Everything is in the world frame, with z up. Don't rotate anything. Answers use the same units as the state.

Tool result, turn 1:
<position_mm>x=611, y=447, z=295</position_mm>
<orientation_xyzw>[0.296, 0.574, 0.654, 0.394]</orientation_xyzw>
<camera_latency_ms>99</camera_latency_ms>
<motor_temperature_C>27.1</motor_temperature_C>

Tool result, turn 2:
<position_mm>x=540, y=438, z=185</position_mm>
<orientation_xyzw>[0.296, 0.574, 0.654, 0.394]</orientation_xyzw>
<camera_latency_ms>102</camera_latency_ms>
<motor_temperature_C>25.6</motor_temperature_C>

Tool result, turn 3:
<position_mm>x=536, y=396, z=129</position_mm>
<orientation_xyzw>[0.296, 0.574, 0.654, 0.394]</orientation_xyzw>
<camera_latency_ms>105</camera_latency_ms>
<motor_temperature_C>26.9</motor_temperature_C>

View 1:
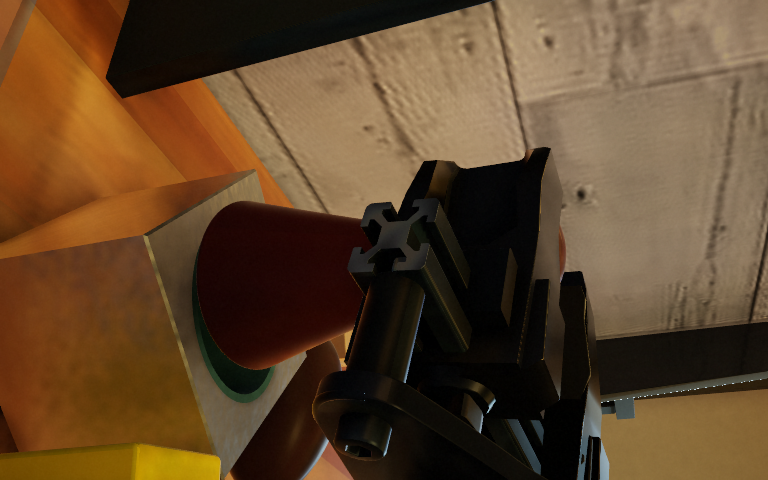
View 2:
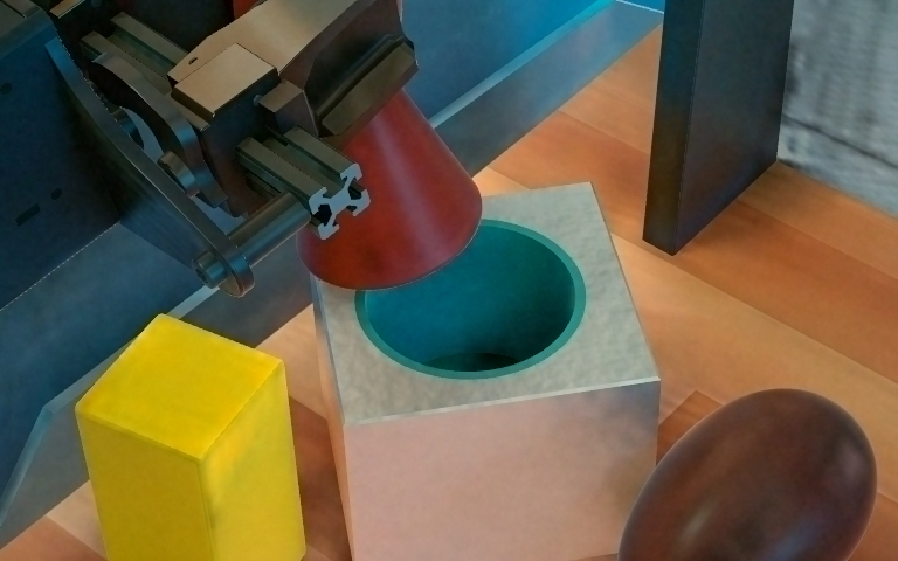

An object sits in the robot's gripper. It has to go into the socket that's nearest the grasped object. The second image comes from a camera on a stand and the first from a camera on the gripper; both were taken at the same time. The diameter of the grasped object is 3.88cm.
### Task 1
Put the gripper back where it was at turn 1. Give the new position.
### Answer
x=611, y=447, z=295

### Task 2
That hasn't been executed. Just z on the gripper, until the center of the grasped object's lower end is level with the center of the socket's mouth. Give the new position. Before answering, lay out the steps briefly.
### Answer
Now at x=536, y=396, z=129
Move by x=0, y=0, z=-12
x: 536 + 0 = 536
y: 396 + 0 = 396
z: 129 - 12 = 117
Answer: x=536, y=396, z=117

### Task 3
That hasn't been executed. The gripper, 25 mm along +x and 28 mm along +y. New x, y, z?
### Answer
x=561, y=424, z=129

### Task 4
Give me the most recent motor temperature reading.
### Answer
26.9 C
